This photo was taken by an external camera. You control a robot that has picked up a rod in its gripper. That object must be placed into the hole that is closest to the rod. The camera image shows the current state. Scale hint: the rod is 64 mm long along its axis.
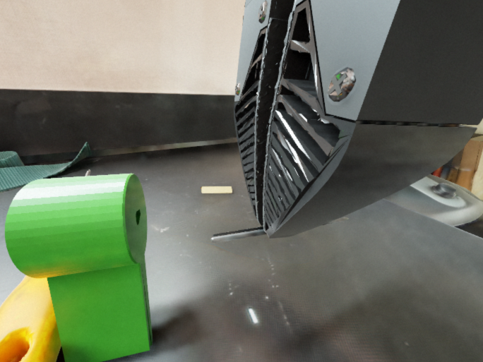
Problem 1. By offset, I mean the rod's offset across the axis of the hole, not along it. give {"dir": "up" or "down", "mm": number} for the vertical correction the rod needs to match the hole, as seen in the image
{"dir": "up", "mm": 12}
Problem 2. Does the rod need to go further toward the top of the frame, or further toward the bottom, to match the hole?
Further toward the top
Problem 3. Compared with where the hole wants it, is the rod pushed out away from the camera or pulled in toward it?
Pulled in
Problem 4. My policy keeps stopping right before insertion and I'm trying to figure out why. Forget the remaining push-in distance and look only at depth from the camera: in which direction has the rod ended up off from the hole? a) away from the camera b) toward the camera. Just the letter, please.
b
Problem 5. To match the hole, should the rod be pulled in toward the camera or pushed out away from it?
Pushed out
